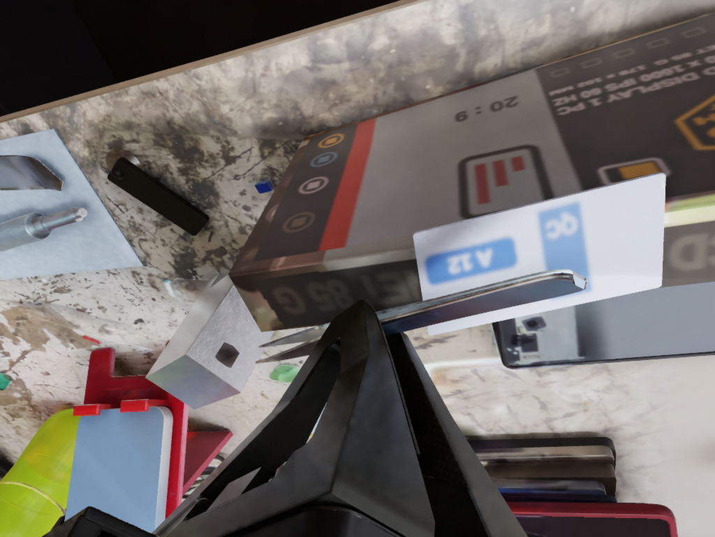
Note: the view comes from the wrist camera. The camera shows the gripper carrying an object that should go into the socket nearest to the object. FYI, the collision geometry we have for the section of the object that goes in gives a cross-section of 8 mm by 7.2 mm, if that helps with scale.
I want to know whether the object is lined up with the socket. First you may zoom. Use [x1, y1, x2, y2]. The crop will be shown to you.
[180, 290, 320, 430]
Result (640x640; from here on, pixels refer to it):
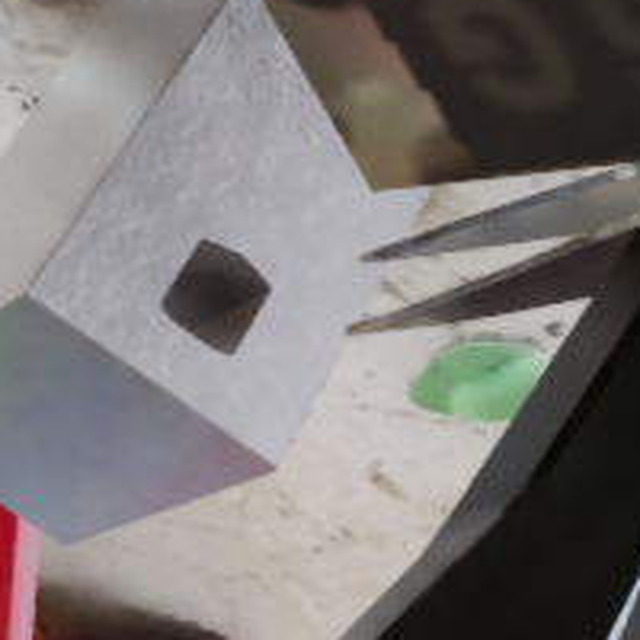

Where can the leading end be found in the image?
[355, 294]

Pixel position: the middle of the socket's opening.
[218, 294]

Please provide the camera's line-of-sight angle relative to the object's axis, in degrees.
25.2

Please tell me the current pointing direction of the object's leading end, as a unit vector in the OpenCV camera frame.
[-0.59, 0.25, 0.77]

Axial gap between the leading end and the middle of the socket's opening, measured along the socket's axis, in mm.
17.8 mm

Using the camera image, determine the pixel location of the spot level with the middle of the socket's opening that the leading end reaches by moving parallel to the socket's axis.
[269, 333]

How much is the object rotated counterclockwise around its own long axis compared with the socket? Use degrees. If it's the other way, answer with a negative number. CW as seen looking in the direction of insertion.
21.9

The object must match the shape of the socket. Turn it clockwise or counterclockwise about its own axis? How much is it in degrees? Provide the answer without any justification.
21.9 degrees clockwise

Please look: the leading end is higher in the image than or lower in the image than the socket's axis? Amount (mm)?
5.8 mm lower

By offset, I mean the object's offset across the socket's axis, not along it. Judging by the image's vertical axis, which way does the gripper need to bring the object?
Up

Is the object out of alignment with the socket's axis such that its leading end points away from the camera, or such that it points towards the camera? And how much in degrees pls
6.8 degrees away
